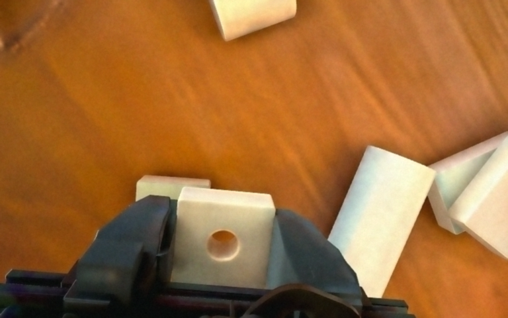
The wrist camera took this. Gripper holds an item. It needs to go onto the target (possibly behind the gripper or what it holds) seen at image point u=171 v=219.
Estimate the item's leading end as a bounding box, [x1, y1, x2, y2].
[176, 185, 271, 270]
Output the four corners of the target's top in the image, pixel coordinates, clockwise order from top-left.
(136, 180), (210, 185), (205, 257), (132, 253)
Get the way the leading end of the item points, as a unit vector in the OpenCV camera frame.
[-0.06, -0.22, 0.97]
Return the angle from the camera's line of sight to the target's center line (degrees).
16.4 degrees
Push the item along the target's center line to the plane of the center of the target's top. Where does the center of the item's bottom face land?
(223, 213)
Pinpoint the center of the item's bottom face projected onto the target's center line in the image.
(163, 236)
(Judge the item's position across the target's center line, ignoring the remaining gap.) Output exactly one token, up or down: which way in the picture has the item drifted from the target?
up
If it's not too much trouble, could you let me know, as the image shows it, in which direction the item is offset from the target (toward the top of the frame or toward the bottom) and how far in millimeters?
Toward the top of the frame, 2.1 mm
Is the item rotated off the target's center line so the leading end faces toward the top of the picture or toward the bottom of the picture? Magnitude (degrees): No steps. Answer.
up, 5.6 degrees
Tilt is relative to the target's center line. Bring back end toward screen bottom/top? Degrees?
Toward screen top, 5.6°
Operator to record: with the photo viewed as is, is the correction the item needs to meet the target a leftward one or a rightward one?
Leftward
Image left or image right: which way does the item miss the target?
Image right
